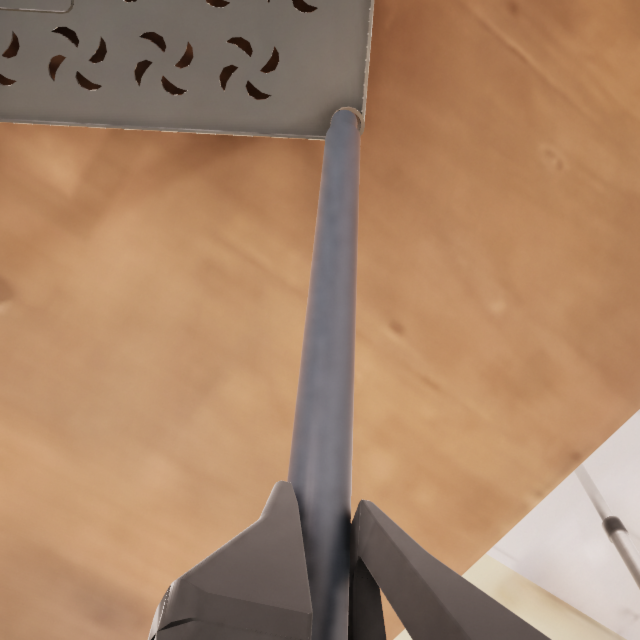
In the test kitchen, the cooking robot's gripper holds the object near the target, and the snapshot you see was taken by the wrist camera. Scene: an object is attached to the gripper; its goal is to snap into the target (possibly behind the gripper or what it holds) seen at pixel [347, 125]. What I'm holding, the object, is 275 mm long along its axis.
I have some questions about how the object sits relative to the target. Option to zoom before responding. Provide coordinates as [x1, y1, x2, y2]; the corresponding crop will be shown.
[300, 100, 400, 200]
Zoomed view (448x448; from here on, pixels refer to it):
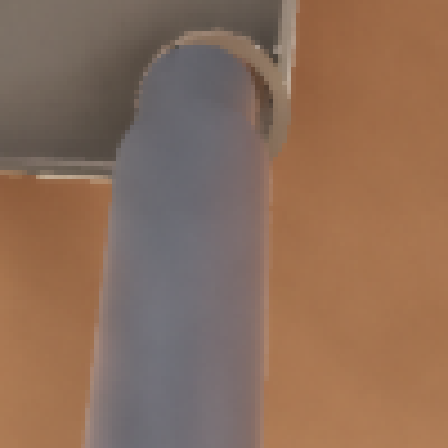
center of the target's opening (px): x=213, y=113
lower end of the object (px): x=197, y=100
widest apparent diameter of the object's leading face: 118 px
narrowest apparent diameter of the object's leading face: 111 px
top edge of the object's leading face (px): x=198, y=43
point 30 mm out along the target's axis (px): x=228, y=169
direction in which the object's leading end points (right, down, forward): [0.05, -0.62, 0.79]
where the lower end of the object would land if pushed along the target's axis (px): x=195, y=90

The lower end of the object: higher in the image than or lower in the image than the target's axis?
higher

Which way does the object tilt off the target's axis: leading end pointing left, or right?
right

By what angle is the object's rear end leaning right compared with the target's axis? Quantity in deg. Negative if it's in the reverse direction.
-4

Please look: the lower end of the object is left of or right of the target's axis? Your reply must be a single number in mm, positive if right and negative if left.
-2.0

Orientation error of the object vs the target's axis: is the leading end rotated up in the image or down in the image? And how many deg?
up, 13°

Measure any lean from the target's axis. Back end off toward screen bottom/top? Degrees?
Toward screen bottom, 13°
